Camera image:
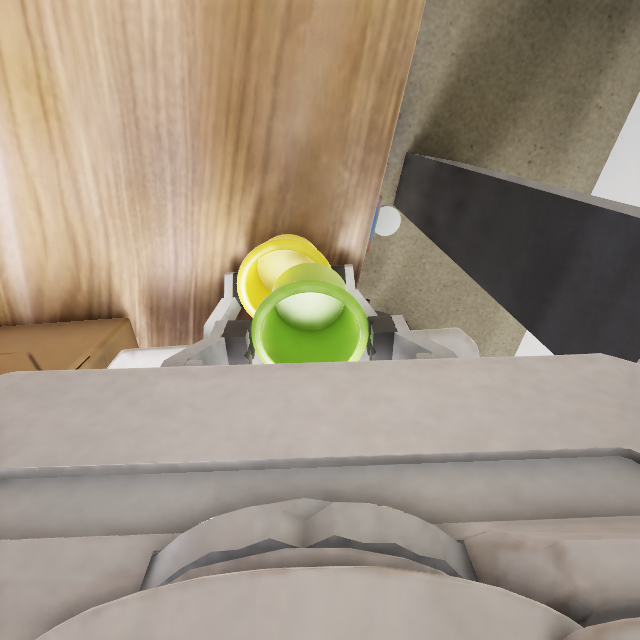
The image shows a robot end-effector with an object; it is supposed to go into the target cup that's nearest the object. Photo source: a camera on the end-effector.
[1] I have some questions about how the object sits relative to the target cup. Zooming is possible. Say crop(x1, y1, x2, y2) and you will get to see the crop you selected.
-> crop(200, 190, 420, 410)
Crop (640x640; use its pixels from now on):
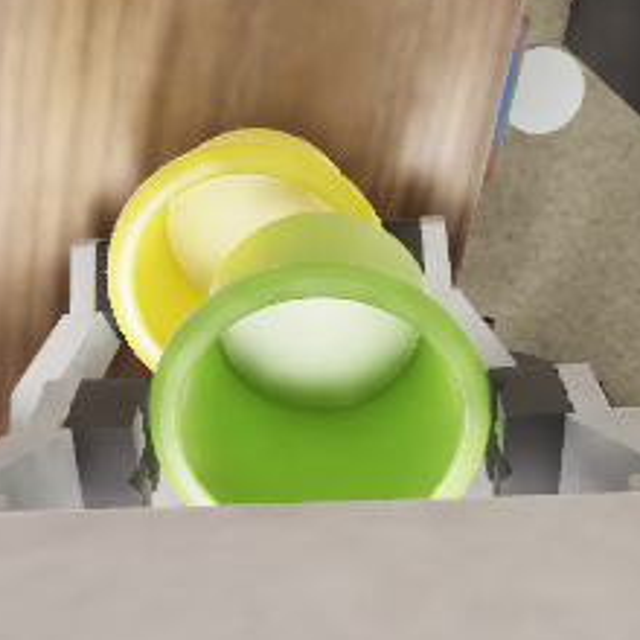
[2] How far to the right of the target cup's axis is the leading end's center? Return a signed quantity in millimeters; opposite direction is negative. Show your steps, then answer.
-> Leading end at (319, 316), target cup at (250, 287)
Gap along the axis ≈ 17.9 mm
Pushed straight in, it lands at (319, 277)
Its miss has a component of 67.9 px right
Scale that way ≈ 5.23 px/mm
Offset = 67.9 / 5.23 = 13.0 mm
=> +13.0
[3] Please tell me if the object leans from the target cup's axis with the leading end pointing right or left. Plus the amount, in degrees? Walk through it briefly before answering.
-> Leading end at (319, 316)
30 mm back along its center line: (320, 402)
If it were straight, that would be at (321, 397)
The difference has a component of 0.6 px left
At about 6.55 px/mm, that's 0.6 / 6.55 = 0.1 mm
Its back end leans asin(0.1 / 30) = 0° that way
=> 0°
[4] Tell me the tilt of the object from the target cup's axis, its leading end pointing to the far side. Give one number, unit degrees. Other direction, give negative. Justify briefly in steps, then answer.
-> If it were straight, the object would be seen about 24° from end-on
It's seen about 26° from end-on
Its back end leans 26 - 24 = 2° to the far side, so its leading end points to the near side
=> -2
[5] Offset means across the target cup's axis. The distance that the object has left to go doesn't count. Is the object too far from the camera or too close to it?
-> Too close to the camera, by 2.7 mm.
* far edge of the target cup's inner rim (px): (246, 389)
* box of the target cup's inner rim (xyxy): [133, 174, 366, 389]
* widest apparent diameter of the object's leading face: 224 px
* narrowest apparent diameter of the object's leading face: 201 px
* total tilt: 1°
